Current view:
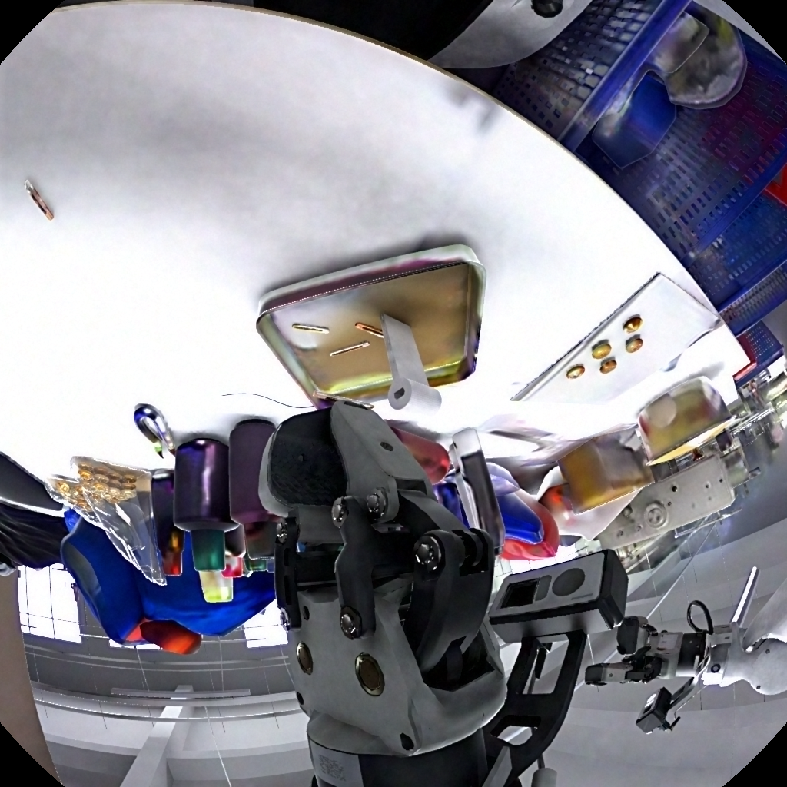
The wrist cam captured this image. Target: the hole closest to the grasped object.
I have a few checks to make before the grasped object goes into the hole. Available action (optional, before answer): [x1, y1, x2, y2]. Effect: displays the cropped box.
[300, 340, 430, 470]
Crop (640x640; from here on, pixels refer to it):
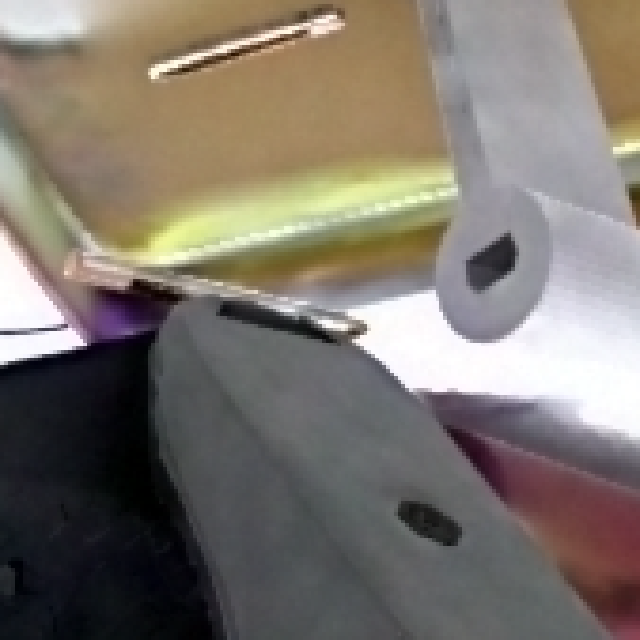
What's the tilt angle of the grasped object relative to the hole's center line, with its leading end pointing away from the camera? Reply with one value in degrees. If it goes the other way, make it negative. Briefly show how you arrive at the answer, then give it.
If it were straight, the grasped object would be seen about 50° from end-on
It's seen about 55° from end-on
Its tail end leans 55 - 50 = 5° away from the camera, so its leading end points towards the camera
So: -5
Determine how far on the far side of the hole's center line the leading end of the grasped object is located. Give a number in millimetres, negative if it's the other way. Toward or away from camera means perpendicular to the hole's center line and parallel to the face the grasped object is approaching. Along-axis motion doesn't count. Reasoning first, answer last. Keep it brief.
Leading end at (365, 333), hole at (491, 264)
Gap along the axis ≈ 18.5 mm
Pushed straight in, it lands at (510, 368)
Its miss has a component of 46.1 px towards the camera
Scale that way ≈ 7.36 px/mm
Offset = 46.1 / 7.36 = 6.3 mm
So: -6.3
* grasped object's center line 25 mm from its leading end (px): (113, 274)
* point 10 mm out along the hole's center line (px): (417, 242)
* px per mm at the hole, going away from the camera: 7.2
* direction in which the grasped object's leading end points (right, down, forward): [0.77, 0.21, 0.61]
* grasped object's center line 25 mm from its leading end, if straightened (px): (129, 275)
